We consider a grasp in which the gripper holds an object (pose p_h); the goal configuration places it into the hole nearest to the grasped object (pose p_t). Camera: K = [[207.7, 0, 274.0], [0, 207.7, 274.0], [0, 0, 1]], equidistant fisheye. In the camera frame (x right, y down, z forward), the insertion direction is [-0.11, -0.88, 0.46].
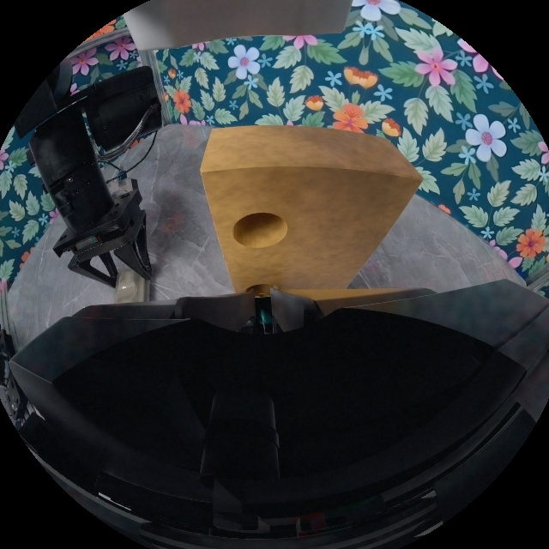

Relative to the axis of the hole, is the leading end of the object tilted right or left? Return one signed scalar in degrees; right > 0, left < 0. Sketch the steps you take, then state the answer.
Leading end at (262, 293)
10 mm back along its center line: (264, 315)
If it were straight, that would be at (264, 314)
The difference has a component of 0.5 px left
At about 2.23 px/mm, that's 0.5 / 2.23 = 0.2 mm
Its tail end leans asin(0.2 / 10) = 1° that way, so its leading end points right
=> 1

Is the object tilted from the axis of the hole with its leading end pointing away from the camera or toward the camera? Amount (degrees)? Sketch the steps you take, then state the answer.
If it were straight, the object would be seen about 68° from end-on
It's seen about 94° from end-on
Its tail end leans 94 - 68 = 26° away from the camera, so its leading end points toward the camera
=> 26° toward
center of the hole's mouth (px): (261, 291)
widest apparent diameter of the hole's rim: 34 px
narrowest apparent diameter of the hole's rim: 13 px
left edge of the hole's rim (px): (244, 292)
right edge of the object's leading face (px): (273, 292)
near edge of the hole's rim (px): (261, 284)
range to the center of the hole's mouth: 9.6 cm
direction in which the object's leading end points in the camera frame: [-0.07, -1.00, 0.02]
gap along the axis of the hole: 1.5 mm
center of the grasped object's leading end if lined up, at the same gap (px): (261, 294)
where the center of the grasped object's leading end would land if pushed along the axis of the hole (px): (262, 290)
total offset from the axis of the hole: 0.7 mm
